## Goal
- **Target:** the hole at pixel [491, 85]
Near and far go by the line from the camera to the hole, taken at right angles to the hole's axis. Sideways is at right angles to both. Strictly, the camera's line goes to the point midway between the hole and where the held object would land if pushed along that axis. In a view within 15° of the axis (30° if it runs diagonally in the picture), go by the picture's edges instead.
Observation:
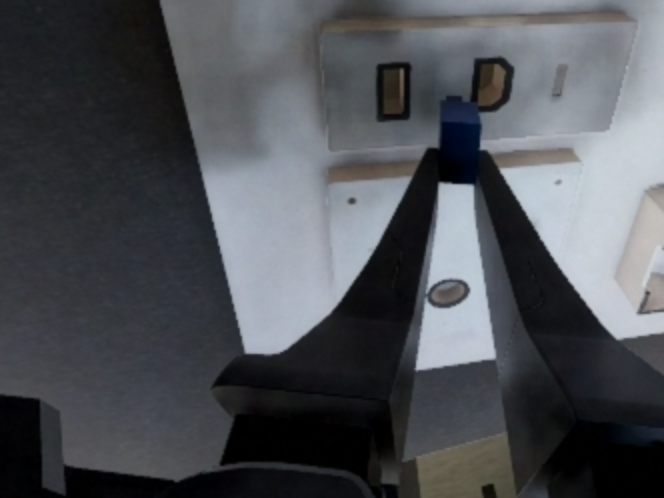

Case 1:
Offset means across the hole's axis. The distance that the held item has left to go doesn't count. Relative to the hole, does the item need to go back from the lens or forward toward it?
Forward toward the lens, 2.5 mm.
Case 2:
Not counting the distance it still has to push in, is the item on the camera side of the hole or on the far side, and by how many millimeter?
On the far side, 2.5 mm.
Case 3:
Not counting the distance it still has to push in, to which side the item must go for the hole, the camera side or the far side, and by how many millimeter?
To the camera side, 2.5 mm.
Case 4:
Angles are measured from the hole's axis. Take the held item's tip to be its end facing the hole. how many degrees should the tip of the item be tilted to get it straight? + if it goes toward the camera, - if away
+15°
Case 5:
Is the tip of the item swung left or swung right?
It's swung right.
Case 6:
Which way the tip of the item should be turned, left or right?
It should be turned to the left.
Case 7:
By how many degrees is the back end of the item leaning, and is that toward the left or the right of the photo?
6°, toward the left.
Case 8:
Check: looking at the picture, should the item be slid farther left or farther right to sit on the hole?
Farther right
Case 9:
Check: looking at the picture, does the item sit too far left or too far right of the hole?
Too far left
